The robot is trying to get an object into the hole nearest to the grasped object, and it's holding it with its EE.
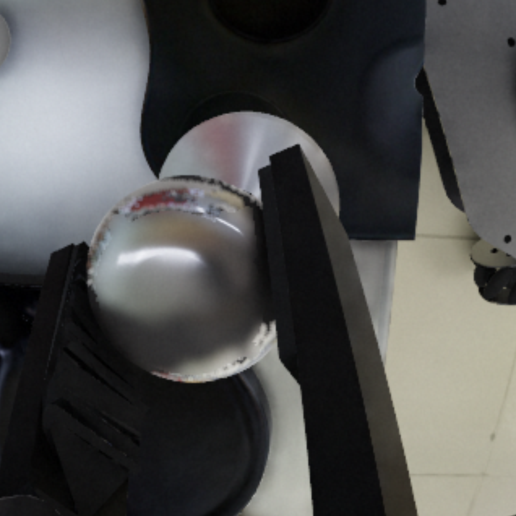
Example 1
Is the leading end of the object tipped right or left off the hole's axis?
right
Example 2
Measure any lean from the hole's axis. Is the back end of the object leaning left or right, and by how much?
Left, 3.5°
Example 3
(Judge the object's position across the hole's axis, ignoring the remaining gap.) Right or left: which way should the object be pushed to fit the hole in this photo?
It should be pushed to the left.
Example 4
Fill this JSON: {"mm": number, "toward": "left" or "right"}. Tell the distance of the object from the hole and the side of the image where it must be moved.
{"mm": 18.2, "toward": "left"}
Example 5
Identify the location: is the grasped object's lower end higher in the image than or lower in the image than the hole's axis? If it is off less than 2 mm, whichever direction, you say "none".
higher
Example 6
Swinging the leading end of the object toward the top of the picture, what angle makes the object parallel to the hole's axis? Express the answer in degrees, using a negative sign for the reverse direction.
+2.3
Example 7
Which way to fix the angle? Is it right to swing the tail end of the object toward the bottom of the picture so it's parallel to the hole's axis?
yes
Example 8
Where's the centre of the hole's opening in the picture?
[237, 152]
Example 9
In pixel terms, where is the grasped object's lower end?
[248, 202]
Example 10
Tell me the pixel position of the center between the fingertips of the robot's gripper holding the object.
[197, 247]
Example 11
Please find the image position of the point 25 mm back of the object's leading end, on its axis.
[233, 222]
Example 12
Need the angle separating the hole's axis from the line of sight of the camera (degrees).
12.4
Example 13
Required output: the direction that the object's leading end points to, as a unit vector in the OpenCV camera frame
[0.27, -0.30, 0.91]
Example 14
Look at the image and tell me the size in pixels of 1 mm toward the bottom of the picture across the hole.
1.9
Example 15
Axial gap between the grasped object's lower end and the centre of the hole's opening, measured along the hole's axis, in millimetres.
Unclear when looking along the axis: about 116 to 149 mm. A look from the side would settle it.
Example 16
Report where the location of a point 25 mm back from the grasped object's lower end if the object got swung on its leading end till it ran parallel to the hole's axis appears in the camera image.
[238, 226]
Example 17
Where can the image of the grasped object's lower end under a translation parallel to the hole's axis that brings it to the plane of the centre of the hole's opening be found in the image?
[272, 140]
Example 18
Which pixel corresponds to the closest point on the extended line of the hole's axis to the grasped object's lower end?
[191, 221]
